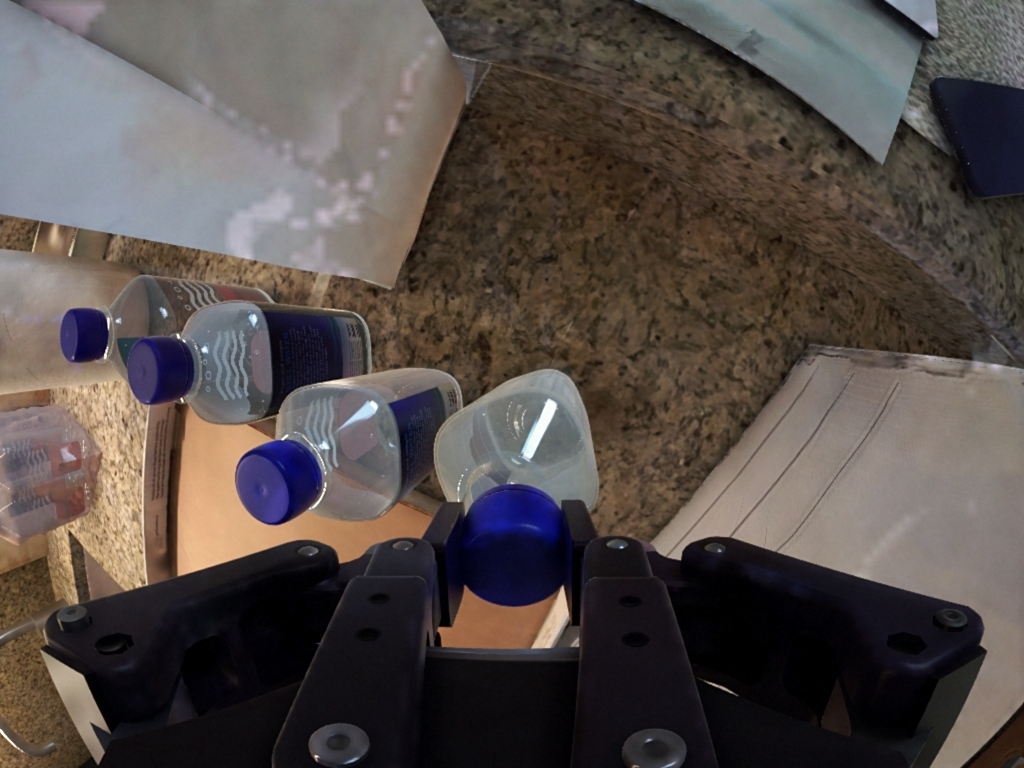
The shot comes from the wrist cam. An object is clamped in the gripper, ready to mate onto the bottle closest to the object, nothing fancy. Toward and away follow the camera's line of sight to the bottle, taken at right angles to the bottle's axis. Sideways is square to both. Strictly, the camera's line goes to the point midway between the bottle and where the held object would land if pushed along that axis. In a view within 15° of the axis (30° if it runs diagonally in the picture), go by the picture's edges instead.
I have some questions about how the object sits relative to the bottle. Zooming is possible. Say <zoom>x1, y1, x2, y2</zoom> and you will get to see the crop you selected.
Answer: <zoom>420, 400, 610, 590</zoom>
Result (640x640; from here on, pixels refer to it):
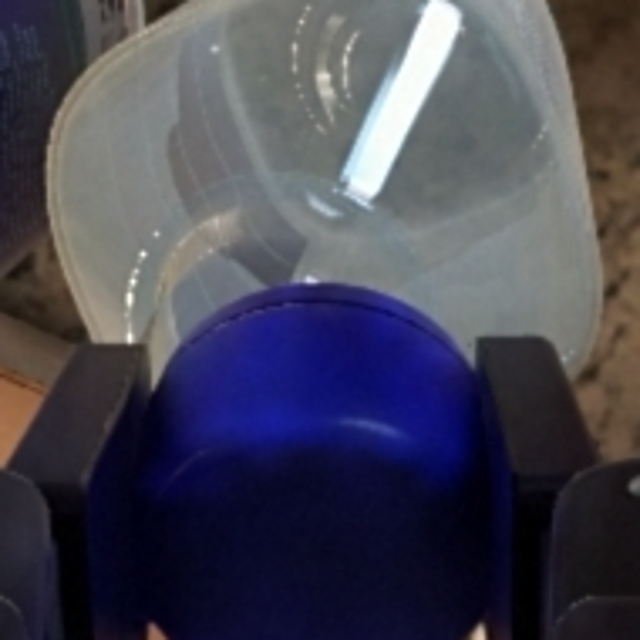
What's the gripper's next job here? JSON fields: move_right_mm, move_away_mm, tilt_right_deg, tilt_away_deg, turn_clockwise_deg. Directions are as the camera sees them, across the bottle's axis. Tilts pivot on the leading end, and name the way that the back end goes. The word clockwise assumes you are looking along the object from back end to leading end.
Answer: {"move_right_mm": -6.4, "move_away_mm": 3.1, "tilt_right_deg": -10, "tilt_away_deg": -9, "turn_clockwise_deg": 0}
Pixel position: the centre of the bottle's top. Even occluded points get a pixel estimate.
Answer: (248, 396)
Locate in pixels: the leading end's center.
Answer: (318, 416)
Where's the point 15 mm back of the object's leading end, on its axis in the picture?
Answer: (316, 523)
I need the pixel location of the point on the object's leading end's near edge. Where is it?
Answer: (377, 284)
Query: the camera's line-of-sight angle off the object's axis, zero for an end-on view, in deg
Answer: 35
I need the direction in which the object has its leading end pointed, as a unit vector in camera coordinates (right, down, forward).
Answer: [0.02, -0.30, 0.95]
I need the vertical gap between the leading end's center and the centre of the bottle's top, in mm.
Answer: 5
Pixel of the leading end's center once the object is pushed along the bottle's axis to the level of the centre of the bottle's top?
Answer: (326, 393)
